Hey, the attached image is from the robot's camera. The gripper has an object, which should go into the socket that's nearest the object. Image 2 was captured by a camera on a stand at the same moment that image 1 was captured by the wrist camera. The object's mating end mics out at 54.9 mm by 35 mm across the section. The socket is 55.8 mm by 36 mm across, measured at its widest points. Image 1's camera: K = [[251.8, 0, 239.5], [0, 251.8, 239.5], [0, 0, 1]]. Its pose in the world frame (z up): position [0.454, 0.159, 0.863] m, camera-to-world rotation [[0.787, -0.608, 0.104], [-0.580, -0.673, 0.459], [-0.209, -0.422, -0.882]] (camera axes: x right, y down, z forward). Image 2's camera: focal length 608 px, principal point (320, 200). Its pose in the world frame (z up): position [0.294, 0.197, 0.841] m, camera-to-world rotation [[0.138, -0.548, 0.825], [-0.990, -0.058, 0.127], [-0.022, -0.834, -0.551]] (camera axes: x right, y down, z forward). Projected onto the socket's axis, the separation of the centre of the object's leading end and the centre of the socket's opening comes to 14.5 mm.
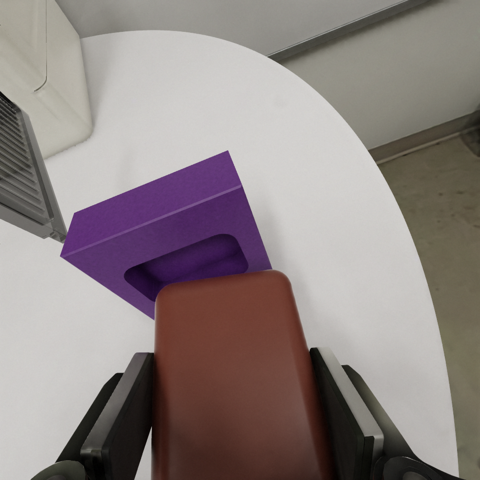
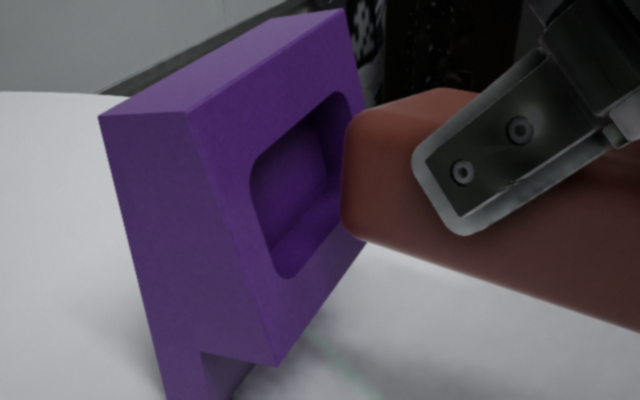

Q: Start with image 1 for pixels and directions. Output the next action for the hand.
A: Tilt the object's back end 4° right and 12° closer to the camera, pivoting on its leading end. Roll it 14° counterclockwise, as seen from its back end. Move the object 14.5 mm left and 5.0 mm farther from the camera. Then slide it straight in.
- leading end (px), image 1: (224, 285)
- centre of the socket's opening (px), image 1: (190, 272)
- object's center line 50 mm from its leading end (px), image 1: (240, 419)
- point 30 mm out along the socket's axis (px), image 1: (197, 329)
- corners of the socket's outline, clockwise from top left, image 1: (115, 273), (231, 228), (252, 271), (158, 306)
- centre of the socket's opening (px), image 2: (315, 179)
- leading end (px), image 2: (382, 153)
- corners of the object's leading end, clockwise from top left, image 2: (340, 119), (425, 92), (415, 178), (332, 223)
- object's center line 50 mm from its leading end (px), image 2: (561, 197)
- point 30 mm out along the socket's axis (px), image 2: (415, 182)
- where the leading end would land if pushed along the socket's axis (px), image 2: (338, 153)
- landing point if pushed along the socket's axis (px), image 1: (218, 260)

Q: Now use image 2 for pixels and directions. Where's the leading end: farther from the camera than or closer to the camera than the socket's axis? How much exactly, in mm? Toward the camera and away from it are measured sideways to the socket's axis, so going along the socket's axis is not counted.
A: farther, 13.3 mm

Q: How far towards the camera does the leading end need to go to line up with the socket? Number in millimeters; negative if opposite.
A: 13.3
